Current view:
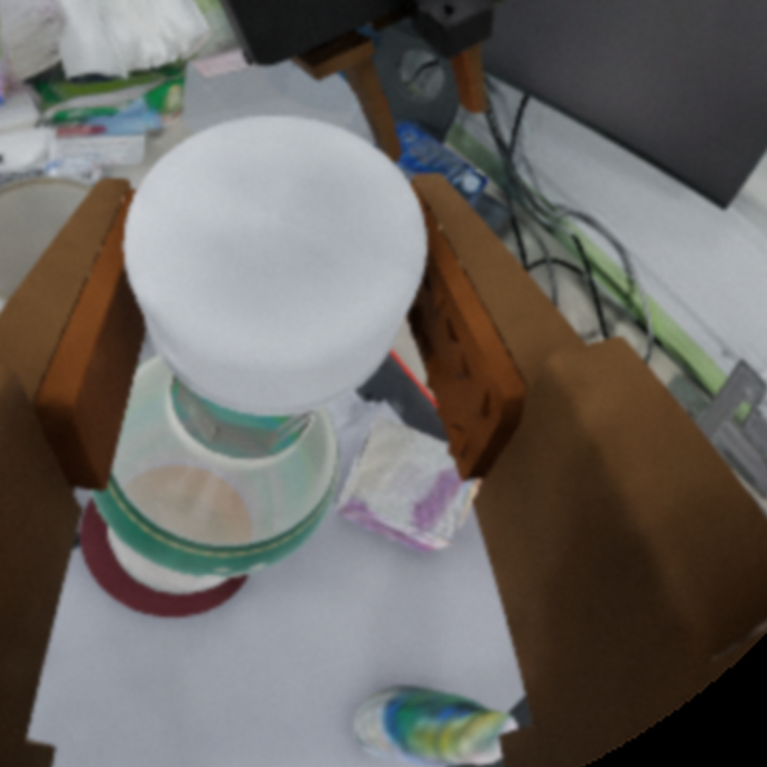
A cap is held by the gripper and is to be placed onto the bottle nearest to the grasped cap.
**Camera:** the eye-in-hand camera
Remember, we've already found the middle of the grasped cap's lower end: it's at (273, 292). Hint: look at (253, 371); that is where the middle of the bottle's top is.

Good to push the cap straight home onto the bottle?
Not yet. Tilt the cap's tail end 7 degrees to the right and 14 degrees further from the camera, pivoting on its leading end. Shift the cap 1.5 mm to the right and 5.5 mm further from the camera. Then slide it straight on.
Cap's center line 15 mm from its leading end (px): (275, 224)
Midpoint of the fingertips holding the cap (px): (271, 227)
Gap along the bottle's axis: 29.7 mm
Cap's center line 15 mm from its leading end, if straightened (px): (305, 204)
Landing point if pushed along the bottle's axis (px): (233, 394)
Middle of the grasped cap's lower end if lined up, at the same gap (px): (297, 264)
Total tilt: 16 degrees
